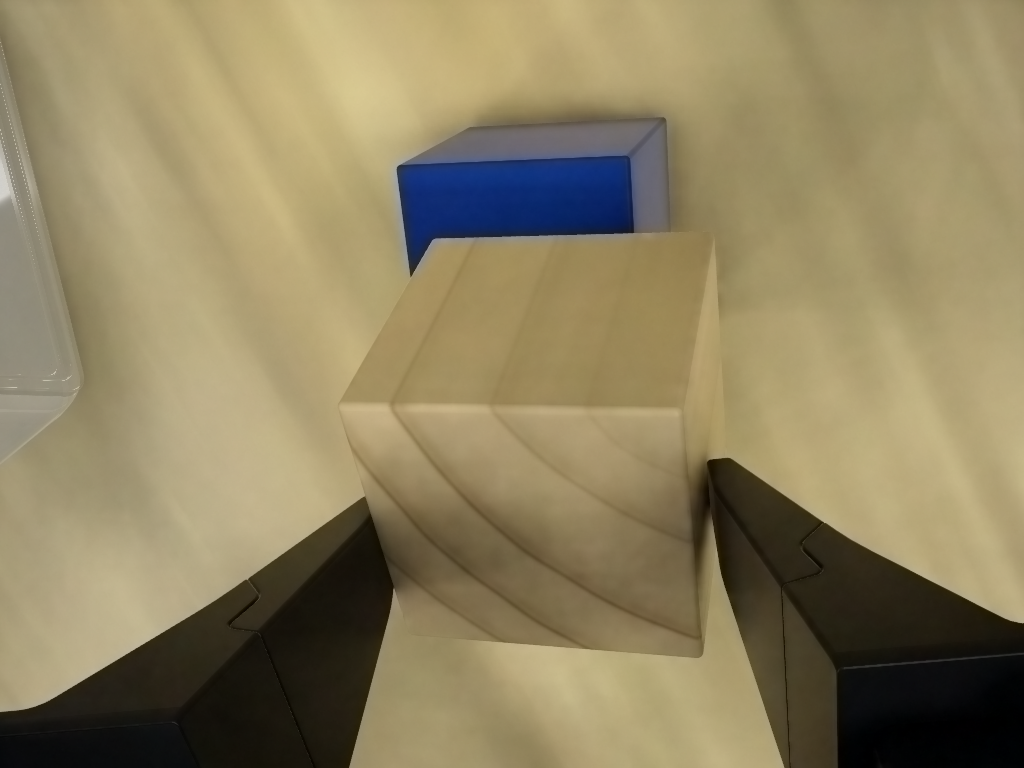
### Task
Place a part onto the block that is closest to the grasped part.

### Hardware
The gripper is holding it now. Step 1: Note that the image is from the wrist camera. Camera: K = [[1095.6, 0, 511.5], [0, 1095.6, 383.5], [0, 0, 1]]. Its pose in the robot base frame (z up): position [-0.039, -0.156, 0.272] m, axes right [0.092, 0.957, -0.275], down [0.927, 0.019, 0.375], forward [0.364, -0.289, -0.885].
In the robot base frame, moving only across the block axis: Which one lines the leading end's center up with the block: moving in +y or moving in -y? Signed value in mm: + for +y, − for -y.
-21

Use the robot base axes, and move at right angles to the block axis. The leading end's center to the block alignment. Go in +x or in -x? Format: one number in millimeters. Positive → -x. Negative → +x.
6

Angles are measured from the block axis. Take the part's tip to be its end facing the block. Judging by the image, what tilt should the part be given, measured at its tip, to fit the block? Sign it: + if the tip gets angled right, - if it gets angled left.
2°

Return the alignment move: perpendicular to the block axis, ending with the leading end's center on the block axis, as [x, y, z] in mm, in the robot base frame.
[-5.7, -20.7, 0.0]

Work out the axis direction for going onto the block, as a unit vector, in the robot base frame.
[0.00, 0.00, -1.00]

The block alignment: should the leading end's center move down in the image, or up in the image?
Up

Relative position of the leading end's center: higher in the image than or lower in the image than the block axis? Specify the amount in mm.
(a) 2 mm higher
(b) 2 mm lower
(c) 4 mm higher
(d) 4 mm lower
d

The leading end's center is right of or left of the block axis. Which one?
Right

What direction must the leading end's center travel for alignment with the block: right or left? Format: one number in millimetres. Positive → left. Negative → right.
21

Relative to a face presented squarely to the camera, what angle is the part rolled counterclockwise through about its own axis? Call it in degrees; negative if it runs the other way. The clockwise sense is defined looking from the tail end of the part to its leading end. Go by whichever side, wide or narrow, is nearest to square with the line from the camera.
21

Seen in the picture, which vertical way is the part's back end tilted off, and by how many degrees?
Down, 14°

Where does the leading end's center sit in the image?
[585, 351]

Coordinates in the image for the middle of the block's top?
[519, 279]

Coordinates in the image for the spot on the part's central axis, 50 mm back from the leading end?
[527, 535]

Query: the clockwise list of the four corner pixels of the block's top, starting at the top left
[393, 164], [630, 154], [642, 392], [422, 387]

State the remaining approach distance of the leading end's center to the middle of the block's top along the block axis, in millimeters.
29 mm

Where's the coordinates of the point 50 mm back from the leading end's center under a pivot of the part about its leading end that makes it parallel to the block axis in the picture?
[513, 467]

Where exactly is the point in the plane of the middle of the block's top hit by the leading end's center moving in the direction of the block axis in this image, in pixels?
[614, 304]

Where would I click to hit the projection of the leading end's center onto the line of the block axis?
[478, 322]
